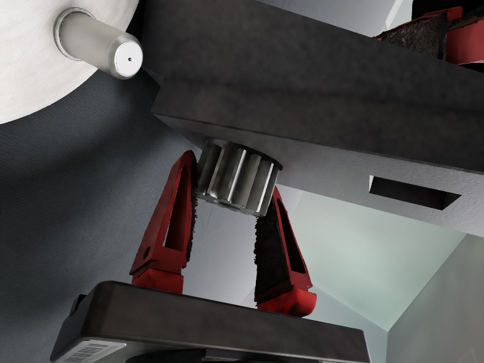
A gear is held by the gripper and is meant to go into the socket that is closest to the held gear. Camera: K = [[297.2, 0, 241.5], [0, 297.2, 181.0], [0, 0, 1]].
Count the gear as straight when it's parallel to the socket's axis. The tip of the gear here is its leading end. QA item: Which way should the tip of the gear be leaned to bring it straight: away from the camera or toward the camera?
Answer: The tip should be leaned 3° toward the camera.
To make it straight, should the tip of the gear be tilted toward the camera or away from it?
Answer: The tip should be tilted 3° toward the camera.
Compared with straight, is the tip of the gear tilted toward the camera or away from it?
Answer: The tip is tilted 3° away from the camera.
